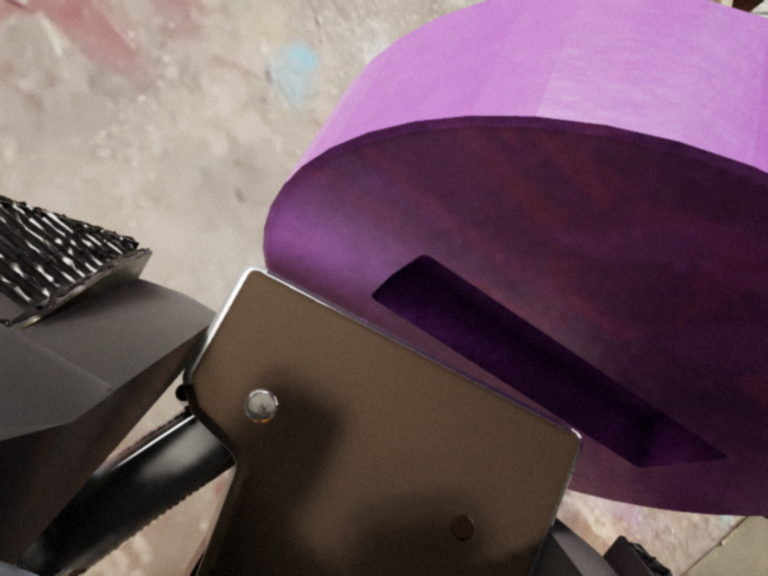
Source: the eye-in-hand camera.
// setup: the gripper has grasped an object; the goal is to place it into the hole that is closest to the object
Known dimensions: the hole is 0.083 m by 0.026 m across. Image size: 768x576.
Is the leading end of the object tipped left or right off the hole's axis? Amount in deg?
right, 1°
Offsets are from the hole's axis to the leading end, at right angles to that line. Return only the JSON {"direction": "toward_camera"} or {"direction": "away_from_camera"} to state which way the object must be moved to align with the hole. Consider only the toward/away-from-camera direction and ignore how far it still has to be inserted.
{"direction": "away_from_camera"}
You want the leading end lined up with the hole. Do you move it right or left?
right
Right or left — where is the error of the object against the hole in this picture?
Left
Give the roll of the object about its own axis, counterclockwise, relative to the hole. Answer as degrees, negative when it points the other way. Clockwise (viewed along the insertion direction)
5
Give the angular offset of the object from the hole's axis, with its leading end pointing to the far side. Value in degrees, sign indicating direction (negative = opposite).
-9
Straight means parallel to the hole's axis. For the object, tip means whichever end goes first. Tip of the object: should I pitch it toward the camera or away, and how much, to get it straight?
Away, 9°
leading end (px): [411, 351]
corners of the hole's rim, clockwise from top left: [367, 295], [422, 251], [731, 458], [638, 468]
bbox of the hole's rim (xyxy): [367, 251, 731, 468]
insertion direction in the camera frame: [0.38, -0.78, 0.50]
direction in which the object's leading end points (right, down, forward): [0.40, -0.85, 0.35]
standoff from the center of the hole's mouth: 8.1 mm
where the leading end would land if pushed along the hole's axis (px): [424, 321]
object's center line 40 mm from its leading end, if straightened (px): [334, 530]
